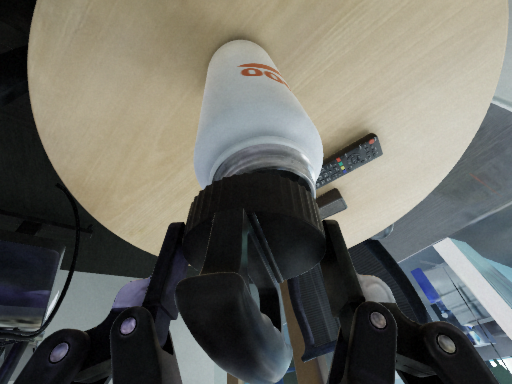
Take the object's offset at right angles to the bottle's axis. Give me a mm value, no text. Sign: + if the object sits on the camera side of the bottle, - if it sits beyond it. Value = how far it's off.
2

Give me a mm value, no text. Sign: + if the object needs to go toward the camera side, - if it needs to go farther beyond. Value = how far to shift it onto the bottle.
-2

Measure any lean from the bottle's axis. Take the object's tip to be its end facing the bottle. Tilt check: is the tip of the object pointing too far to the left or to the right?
right

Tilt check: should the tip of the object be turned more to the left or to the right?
left

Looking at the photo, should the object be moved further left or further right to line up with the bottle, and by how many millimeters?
Further right, 9 mm
